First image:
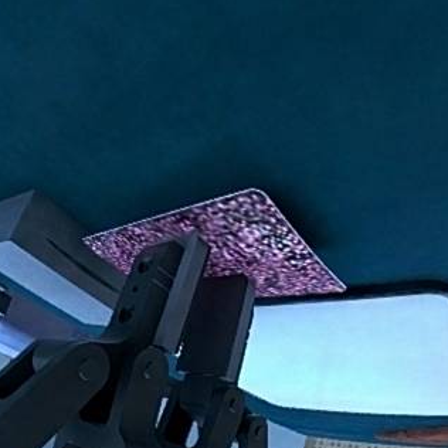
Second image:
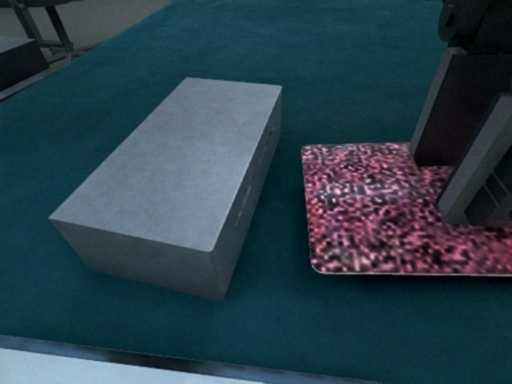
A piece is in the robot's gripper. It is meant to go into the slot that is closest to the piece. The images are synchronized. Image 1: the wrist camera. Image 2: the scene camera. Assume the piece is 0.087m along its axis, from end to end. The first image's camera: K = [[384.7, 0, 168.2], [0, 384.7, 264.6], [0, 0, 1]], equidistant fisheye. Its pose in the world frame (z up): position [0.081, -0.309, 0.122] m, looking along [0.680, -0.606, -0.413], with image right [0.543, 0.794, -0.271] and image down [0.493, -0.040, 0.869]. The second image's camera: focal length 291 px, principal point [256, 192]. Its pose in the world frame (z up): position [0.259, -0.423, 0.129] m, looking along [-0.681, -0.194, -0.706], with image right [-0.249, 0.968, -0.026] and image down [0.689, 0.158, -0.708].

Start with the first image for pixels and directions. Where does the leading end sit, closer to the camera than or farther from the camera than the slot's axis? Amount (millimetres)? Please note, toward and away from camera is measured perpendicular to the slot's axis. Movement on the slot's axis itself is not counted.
farther, 7.9 mm
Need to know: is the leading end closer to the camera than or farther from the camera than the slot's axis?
farther
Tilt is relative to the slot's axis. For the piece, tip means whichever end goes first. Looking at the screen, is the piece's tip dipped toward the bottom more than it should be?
Yes
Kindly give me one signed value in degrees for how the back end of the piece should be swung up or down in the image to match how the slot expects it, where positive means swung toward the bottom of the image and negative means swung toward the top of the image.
+3°
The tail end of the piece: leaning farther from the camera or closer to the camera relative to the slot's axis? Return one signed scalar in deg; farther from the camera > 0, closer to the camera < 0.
-11
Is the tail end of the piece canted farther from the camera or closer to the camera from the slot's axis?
closer
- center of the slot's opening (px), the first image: [90, 273]
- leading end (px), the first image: [130, 274]
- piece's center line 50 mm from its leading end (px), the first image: [215, 263]
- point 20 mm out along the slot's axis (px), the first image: [121, 272]
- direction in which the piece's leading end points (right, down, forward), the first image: [-0.66, 0.10, 0.74]
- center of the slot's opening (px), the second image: [258, 165]
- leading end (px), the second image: [305, 194]
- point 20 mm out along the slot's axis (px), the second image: [315, 173]
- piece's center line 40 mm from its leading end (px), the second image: [432, 192]
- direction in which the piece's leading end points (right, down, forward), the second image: [-1.00, 0.01, 0.09]
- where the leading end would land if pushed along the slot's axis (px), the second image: [253, 185]
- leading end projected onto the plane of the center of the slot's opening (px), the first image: [103, 275]
